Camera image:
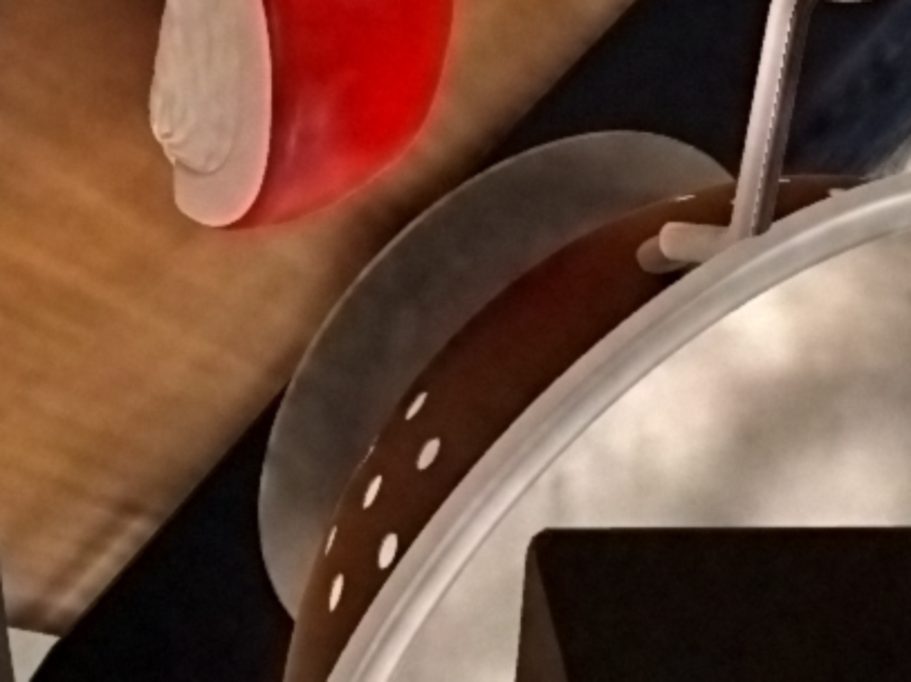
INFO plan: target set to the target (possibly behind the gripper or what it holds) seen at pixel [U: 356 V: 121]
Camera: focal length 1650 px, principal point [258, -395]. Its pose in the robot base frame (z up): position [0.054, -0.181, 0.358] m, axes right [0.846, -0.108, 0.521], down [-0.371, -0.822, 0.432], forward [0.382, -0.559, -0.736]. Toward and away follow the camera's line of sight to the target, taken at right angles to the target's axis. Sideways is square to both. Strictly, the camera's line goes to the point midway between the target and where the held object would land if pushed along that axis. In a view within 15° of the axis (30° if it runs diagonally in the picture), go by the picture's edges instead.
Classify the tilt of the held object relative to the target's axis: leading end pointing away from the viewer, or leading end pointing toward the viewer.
Away
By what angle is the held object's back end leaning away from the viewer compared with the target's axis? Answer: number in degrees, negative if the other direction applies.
-13
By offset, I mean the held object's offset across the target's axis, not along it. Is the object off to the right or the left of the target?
It's off to the left.
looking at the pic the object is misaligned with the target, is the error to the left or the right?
to the left
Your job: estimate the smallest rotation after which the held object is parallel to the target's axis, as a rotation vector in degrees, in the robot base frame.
[13, 4, 0]
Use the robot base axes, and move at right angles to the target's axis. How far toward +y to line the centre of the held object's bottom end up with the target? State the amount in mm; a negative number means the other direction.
-1.1
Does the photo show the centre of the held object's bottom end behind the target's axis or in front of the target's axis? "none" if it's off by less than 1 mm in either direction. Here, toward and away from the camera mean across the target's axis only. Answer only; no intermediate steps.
In front
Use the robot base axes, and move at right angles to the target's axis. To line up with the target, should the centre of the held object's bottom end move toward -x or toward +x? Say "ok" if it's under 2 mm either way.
+x
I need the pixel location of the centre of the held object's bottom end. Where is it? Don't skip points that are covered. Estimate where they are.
[528, 400]
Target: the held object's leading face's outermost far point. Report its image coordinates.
[648, 538]
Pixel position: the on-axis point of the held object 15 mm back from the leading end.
[621, 510]
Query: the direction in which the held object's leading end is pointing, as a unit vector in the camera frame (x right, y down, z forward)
[-0.43, -0.26, 0.86]
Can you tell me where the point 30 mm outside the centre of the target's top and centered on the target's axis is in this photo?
[517, 310]
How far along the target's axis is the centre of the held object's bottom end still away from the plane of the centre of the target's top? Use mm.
38.8 mm
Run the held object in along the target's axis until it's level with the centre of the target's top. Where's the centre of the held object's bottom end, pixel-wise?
[315, 139]
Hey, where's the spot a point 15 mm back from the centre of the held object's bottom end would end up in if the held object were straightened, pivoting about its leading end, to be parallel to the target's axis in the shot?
[632, 526]
